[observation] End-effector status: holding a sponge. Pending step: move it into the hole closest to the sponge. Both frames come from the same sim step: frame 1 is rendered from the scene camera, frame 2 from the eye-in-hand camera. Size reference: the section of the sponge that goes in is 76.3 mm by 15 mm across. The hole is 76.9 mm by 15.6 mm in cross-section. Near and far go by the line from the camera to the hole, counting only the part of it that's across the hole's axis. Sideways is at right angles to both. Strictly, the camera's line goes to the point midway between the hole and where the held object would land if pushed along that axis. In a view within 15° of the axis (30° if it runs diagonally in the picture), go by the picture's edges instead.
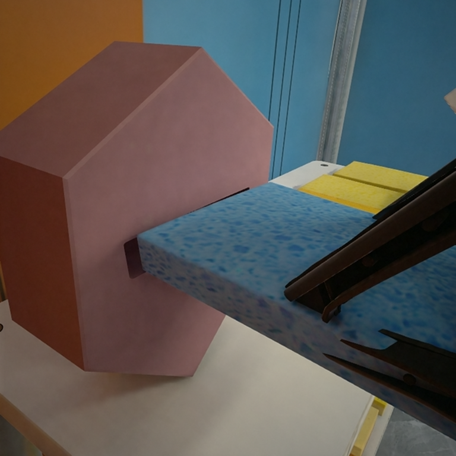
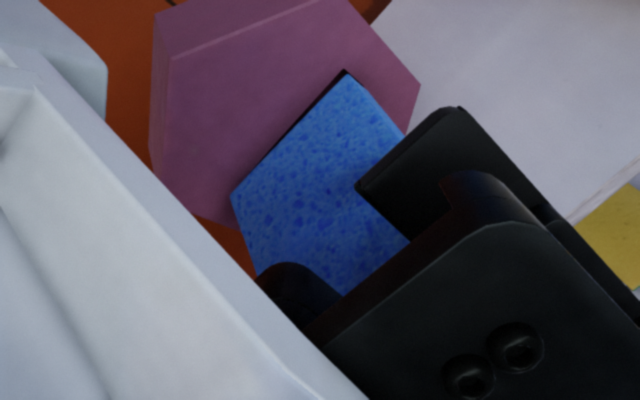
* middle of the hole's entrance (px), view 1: (197, 226)
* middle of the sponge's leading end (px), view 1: (212, 219)
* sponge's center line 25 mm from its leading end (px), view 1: (265, 240)
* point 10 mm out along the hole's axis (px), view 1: (218, 233)
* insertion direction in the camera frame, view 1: [-0.82, -0.28, 0.50]
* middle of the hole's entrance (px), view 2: (295, 141)
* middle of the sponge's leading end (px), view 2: (293, 143)
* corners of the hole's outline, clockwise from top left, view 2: (343, 67), (364, 86), (255, 203), (231, 192)
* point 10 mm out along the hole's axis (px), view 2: (303, 153)
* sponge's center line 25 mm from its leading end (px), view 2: (313, 181)
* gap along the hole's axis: 6.6 mm
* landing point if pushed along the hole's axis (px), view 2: (288, 135)
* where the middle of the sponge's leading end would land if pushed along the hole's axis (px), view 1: (198, 214)
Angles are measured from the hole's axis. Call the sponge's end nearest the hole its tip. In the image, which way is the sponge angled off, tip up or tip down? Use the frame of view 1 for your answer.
Tip up
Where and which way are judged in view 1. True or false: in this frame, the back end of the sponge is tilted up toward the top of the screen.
False
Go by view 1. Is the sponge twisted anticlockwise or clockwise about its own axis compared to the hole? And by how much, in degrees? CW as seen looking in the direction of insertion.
1 deg anticlockwise
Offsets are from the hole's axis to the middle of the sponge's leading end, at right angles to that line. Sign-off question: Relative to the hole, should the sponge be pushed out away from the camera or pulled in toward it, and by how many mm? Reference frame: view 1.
Out away from the camera, 2.2 mm
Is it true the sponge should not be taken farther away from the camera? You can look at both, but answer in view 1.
No
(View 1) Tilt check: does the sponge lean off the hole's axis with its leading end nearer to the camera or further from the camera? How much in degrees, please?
2 deg further
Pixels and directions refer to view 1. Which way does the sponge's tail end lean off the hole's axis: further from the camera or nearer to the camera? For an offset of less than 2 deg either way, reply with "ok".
nearer
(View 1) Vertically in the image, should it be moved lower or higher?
Lower
